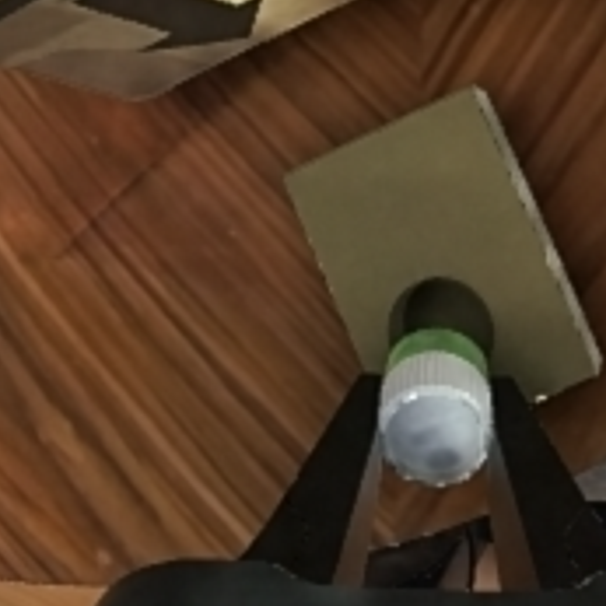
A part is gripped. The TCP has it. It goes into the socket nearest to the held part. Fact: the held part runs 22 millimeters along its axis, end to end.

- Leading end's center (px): (437, 373)
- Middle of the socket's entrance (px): (440, 333)
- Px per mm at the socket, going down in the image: 5.2
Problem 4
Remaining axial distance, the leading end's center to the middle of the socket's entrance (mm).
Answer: Hard to tell when looking along the axis: roughly 0 to 17 mm. A side view would help.
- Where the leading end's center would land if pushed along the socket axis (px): (442, 367)
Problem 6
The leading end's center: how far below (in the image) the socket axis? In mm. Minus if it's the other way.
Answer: +7
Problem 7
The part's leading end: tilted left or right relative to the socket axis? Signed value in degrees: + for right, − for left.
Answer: -10.5
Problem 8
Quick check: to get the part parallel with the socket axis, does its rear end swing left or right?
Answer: Left
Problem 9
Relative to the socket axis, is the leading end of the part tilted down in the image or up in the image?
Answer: Up
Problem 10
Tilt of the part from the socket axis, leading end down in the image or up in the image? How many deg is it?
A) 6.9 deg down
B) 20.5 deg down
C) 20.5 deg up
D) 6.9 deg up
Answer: C
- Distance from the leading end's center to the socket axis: 7 mm
